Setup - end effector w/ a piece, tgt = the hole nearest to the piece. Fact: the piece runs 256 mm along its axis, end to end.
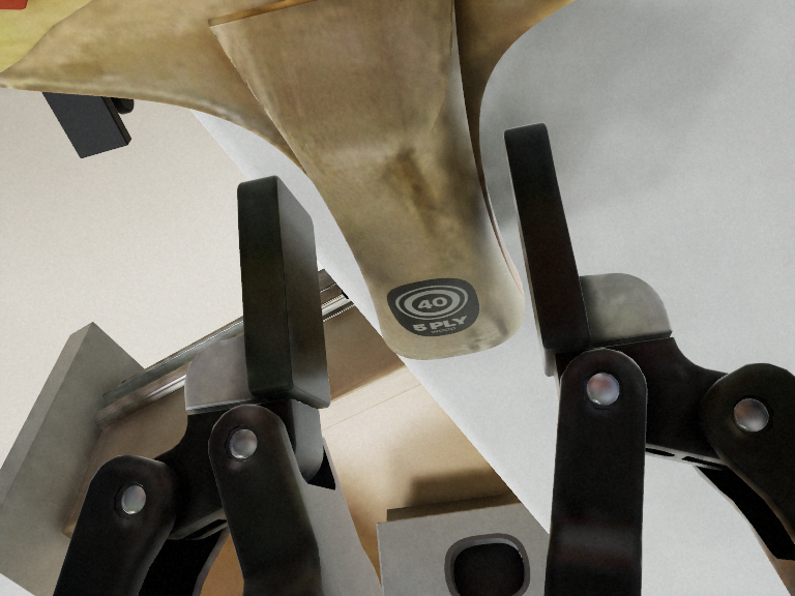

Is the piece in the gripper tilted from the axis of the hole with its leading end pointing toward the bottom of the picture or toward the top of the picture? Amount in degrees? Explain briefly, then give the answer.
Leading end at (450,306)
50 mm back along its center line: (416,195)
If it were straight, that would be at (418,188)
The difference has a component of 6.0 px toward the bottom of the picture
At about 4.9 px/mm, that's 6.0 / 4.9 = 1.2 mm
Its tail end leans asin(1.2 / 50) = 1° that way, so its leading end points toward the top of the picture
Final answer: 1 deg up
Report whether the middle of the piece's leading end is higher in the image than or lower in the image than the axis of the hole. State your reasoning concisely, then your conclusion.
Leading end at (450,306), hole at (486,569)
Gap along the axis ≈ 289.3 mm
Pushed straight in, it lands at (508,521)
Its miss has a component of 47.3 px toward the top of the picture
Scale that way ≈ 1.9 px/mm
Offset = 47.3 / 1.9 = 24.9 mm
Final answer: Higher
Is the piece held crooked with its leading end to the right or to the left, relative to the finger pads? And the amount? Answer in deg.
2 deg left
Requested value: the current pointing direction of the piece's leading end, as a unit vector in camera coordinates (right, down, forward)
[0.18, 0.39, 0.90]
